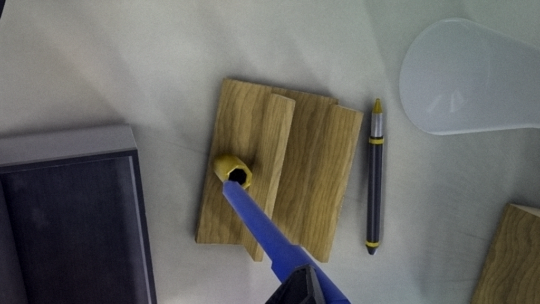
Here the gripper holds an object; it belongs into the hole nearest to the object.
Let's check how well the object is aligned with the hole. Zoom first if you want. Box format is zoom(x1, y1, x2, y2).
zoom(160, 140, 260, 240)
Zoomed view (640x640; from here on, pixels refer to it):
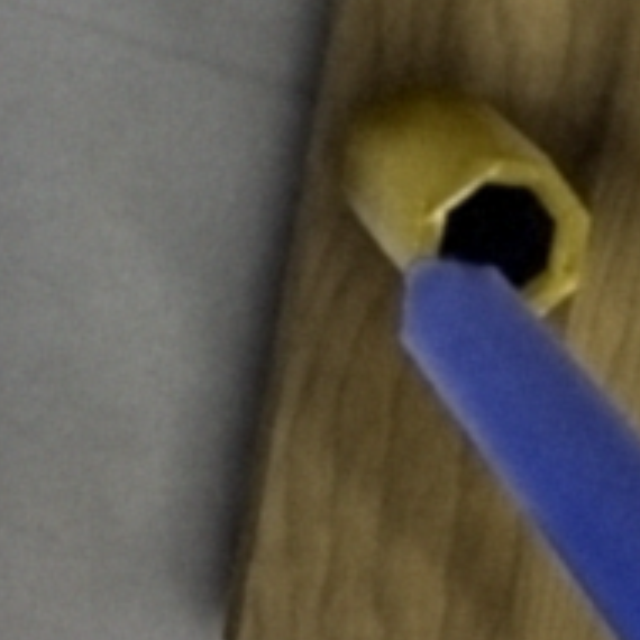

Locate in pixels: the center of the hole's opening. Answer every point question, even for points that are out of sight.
(500, 244)

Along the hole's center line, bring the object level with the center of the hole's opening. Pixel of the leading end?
(393, 236)

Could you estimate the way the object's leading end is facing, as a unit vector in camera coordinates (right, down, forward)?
[-0.33, -0.24, 0.91]

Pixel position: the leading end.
(419, 267)

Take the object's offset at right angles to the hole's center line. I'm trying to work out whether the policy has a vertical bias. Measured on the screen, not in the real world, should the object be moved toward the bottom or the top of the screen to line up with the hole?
Bottom

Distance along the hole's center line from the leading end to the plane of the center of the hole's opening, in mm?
9.2 mm

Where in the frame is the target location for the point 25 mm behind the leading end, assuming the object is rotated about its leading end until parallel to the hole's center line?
(497, 361)

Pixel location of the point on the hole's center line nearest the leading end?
(529, 274)
